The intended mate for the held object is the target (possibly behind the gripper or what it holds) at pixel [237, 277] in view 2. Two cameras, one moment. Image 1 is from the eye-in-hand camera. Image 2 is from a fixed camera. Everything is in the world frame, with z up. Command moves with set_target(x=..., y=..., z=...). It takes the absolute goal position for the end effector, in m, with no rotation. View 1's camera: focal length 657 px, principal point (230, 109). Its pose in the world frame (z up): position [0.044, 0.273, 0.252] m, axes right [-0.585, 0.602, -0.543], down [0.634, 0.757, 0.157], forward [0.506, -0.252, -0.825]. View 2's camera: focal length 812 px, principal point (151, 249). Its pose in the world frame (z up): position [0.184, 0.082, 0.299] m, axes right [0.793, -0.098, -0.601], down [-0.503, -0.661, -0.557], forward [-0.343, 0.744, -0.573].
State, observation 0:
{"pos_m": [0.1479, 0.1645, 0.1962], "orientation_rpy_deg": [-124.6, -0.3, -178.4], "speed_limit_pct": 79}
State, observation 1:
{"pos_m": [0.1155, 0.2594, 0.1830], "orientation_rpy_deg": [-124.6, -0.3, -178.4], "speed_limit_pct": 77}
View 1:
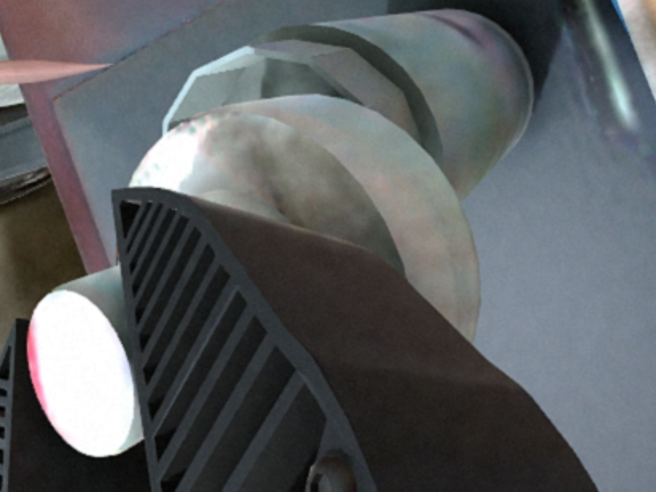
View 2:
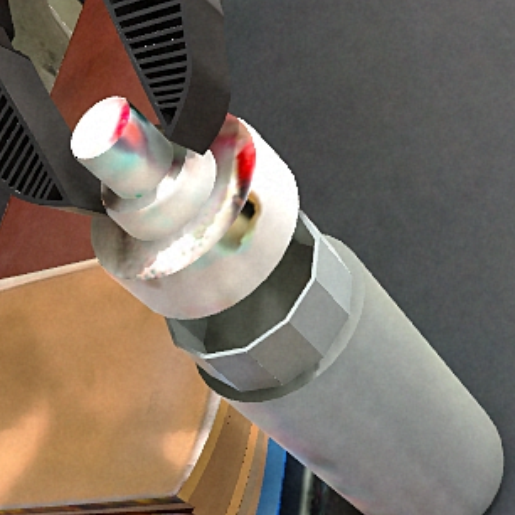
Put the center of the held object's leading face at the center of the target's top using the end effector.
set_target(x=0.1180, y=0.2413, z=0.1762)

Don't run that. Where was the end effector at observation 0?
[0.1479, 0.1645, 0.1962]

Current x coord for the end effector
0.1155 m
